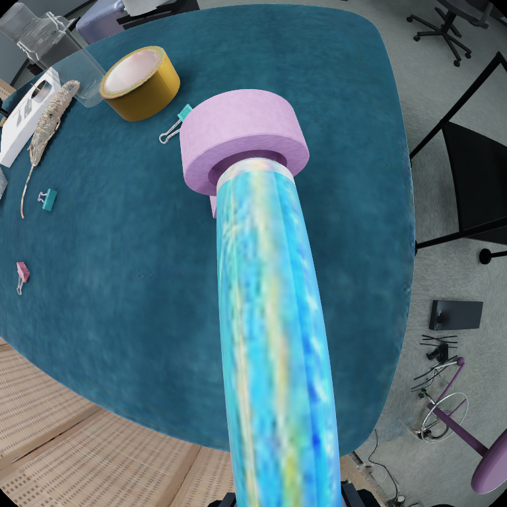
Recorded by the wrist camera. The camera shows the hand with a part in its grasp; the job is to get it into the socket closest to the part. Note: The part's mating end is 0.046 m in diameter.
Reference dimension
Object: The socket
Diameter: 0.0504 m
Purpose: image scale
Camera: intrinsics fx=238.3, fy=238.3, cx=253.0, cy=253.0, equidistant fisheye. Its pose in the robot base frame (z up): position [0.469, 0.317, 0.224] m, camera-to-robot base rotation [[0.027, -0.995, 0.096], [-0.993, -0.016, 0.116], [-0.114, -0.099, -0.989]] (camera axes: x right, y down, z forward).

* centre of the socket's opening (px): (248, 171)
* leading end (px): (254, 182)
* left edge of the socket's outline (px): (209, 181)
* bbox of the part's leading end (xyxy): [220, 156, 288, 203]
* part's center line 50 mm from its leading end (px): (264, 256)
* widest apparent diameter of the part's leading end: 68 px
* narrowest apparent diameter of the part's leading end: 47 px
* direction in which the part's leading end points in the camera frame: [-0.09, -0.89, 0.45]
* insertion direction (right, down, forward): [-0.20, -0.97, 0.12]
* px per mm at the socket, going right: 1.6
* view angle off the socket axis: 63.6°
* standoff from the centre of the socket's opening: 0.0093 m
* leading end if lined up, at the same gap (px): (251, 184)
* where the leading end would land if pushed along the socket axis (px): (251, 168)
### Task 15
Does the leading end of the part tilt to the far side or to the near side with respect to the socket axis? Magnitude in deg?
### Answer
far side, 20.0°
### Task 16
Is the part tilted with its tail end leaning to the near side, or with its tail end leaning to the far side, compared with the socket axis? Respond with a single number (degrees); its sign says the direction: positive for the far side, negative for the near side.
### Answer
-20.0
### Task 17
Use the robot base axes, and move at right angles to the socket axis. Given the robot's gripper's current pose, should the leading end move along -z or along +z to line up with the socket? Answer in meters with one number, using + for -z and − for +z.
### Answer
+0.0024
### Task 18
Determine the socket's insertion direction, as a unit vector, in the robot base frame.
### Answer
[0.97, 0.23, 0.00]
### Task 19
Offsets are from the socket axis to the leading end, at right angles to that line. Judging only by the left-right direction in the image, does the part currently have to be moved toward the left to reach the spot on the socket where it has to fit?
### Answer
Yes
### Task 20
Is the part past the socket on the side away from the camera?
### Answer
No
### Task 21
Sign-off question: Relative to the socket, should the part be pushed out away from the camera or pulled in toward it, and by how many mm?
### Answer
Out away from the camera, 2.5 mm
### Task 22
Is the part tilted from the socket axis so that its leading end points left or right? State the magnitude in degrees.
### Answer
right, 4.4°
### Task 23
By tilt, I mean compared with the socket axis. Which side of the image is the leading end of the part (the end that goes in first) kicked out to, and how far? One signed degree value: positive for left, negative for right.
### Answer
-4.4°
